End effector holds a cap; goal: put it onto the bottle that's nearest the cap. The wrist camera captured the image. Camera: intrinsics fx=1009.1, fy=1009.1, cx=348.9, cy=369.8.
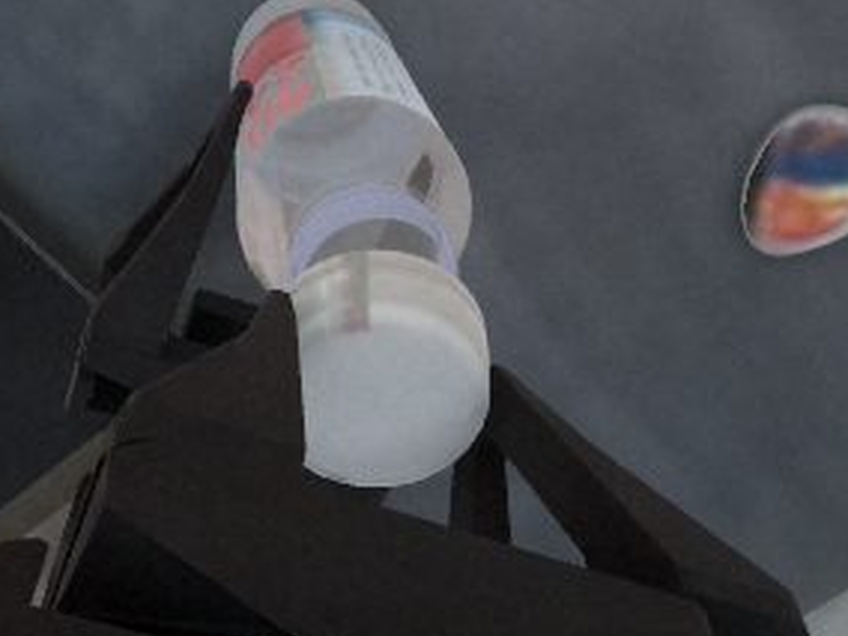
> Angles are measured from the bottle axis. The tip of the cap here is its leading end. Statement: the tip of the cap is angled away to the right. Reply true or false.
true
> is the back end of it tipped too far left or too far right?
left
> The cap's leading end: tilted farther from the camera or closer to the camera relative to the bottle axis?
closer
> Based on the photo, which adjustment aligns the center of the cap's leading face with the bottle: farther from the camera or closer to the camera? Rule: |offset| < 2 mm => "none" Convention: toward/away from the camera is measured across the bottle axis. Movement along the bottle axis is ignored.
none
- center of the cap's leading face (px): [375, 342]
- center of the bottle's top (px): [377, 290]
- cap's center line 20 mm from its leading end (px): [376, 407]
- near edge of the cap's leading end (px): [346, 249]
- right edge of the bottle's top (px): [457, 267]
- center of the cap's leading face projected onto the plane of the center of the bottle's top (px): [361, 291]
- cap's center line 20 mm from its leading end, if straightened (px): [390, 397]
